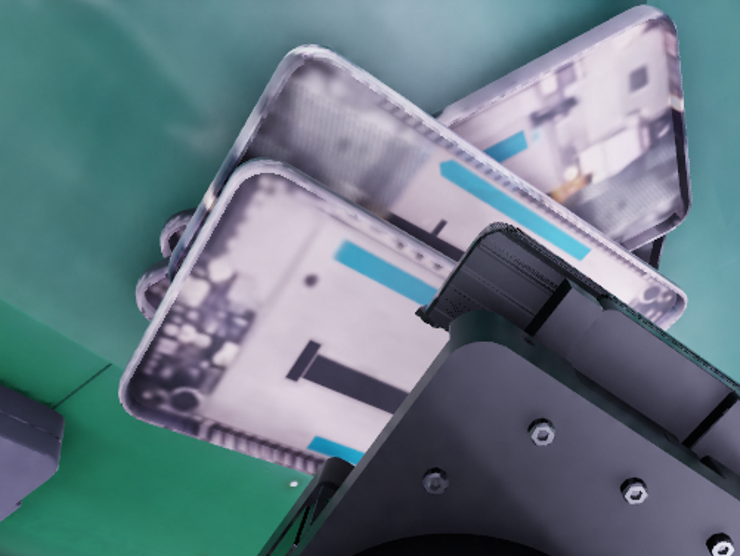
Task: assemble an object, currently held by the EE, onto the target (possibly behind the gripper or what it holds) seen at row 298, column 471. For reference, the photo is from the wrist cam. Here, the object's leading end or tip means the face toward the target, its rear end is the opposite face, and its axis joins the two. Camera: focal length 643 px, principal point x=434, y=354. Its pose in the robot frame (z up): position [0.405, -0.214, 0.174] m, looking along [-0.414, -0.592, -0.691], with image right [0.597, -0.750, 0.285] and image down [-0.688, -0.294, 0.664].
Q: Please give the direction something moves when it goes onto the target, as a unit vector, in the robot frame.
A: [0.00, 0.00, -1.00]
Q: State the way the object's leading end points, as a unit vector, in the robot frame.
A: [-0.12, -0.12, -0.99]
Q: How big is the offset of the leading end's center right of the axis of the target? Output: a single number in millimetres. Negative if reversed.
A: -21.2
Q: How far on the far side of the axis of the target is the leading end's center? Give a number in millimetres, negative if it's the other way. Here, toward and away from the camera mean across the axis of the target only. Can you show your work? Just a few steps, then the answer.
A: Leading end at x=441, y=394, target at x=471, y=298
Gap along the axis ≈ 21.7 mm
Pushed straight on, it lands at x=422, y=347
Its miss has a component of 23.3 px away from the camera
Scale that way ≈ 2.22 px/mm
Offset = 23.3 / 2.22 = 10.5 mm
Answer: 10.5
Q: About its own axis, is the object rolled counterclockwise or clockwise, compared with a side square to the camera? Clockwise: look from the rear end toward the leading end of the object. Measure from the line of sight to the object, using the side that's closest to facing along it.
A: counterclockwise
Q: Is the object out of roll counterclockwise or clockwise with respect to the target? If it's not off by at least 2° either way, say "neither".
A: neither
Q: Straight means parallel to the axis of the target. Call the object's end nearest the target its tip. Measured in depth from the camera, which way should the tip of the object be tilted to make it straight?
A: Toward the camera
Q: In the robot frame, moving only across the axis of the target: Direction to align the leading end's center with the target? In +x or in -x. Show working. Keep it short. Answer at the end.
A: Move right ≈ 21.2 mm, along [0.85, -0.53, 0.00]
Move away from the camera ≈ -10.5 mm, along [-0.53, -0.85, 0.00]
x: 21.2 × 0.85 + -10.5 × -0.53 = 23.6 mm
Answer: +x
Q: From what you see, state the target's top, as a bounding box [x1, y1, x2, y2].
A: [155, 34, 698, 434]
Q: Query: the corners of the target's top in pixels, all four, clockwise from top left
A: x=304, y=34, x=698, y=301, x=557, y=434, x=155, y=293
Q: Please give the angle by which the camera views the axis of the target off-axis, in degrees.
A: 43°
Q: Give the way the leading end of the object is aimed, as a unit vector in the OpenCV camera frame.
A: [-0.26, -0.54, 0.80]
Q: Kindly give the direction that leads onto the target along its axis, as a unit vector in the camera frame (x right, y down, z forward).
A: [-0.29, -0.66, 0.69]
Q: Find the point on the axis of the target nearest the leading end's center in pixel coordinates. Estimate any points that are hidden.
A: x=496, y=343
